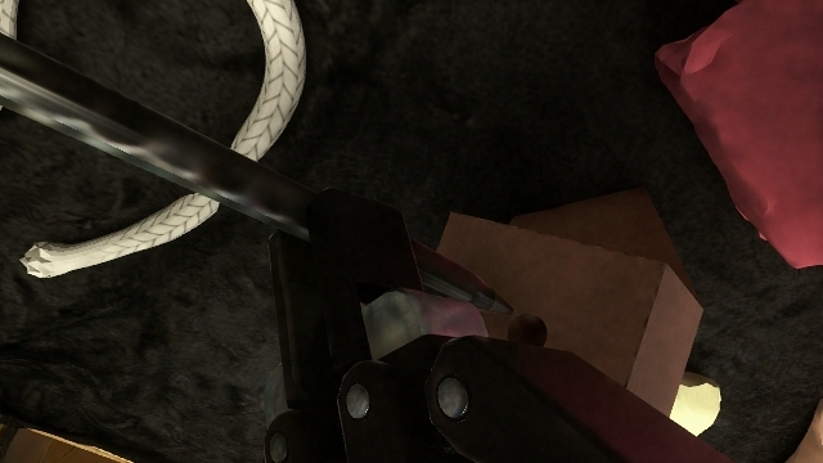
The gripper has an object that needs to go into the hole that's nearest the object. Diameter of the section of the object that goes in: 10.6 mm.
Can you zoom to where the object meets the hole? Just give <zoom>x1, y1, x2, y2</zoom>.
<zoom>400, 220, 600, 420</zoom>
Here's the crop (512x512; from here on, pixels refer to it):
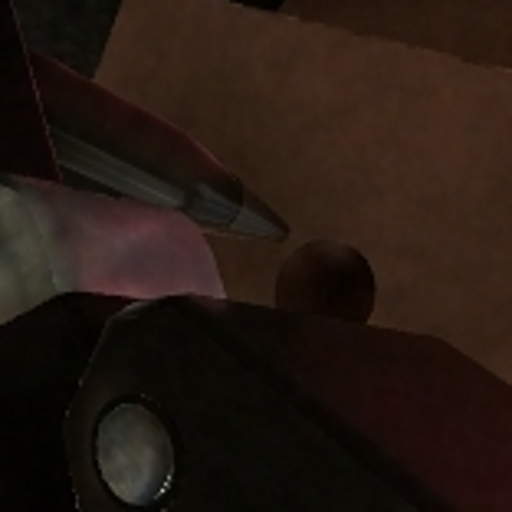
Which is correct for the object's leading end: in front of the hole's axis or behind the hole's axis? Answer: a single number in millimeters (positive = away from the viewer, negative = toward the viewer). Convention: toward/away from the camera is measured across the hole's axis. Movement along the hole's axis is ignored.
-0.3
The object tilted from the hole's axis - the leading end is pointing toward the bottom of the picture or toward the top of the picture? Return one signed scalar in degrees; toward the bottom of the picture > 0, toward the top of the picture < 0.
0
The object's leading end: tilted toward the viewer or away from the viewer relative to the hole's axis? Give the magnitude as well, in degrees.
18° toward
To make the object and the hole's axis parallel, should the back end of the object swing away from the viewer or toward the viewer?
Toward
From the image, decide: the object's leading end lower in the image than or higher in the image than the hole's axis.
Higher
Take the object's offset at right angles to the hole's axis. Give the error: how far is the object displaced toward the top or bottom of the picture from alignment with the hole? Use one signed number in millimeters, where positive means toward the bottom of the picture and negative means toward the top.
-3.9 mm
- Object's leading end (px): [282, 233]
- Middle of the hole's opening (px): [324, 292]
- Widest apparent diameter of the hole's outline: 109 px
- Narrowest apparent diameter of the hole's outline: 101 px
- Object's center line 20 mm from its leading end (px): [148, 169]
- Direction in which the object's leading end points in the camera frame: [0.74, 0.38, 0.56]
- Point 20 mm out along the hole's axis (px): [247, 259]
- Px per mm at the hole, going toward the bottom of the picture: 9.0
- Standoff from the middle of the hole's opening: 15.7 mm
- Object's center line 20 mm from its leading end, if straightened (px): [194, 190]
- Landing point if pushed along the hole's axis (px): [340, 260]
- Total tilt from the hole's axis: 18°
